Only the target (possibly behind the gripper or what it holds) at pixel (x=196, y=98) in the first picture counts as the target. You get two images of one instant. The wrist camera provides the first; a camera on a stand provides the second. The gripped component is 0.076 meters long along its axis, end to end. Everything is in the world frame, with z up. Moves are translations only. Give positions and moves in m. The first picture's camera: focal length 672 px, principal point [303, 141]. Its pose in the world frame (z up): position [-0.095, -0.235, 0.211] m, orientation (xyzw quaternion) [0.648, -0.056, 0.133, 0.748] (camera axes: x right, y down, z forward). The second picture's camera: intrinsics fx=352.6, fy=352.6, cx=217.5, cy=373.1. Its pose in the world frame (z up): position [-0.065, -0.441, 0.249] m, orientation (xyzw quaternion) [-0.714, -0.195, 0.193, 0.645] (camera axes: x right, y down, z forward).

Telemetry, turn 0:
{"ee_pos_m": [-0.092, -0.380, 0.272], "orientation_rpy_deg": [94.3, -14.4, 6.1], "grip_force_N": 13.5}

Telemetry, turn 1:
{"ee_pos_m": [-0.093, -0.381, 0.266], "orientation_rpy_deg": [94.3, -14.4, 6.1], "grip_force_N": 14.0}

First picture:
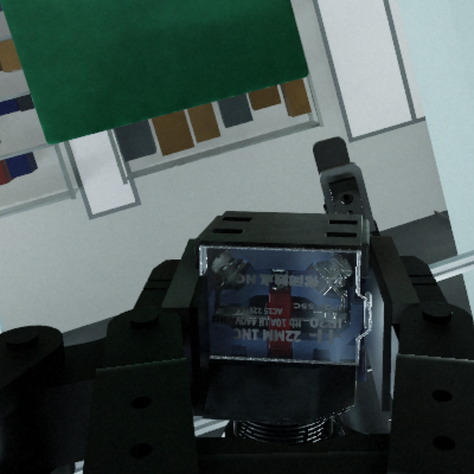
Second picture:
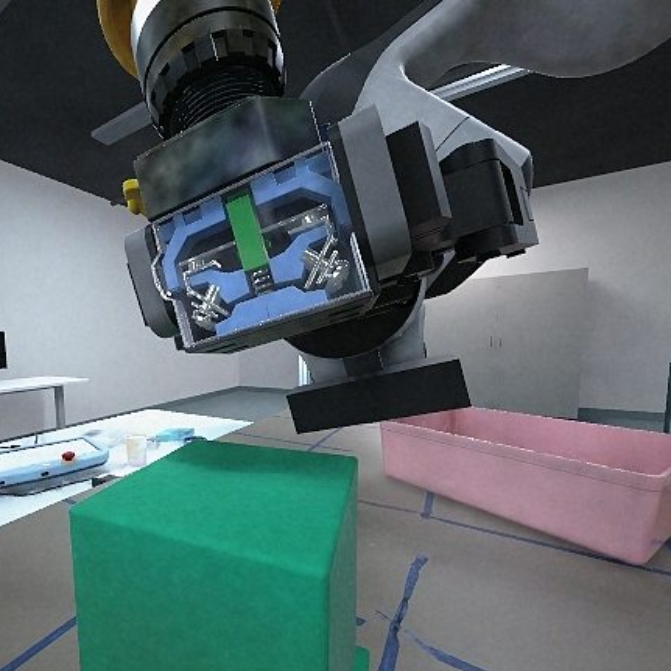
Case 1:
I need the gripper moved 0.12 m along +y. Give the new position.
[-0.093, -0.261, 0.266]
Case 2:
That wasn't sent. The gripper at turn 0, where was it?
[-0.092, -0.380, 0.272]
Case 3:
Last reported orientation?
[94.3, -14.4, 6.1]
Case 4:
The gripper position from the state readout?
[-0.093, -0.381, 0.266]
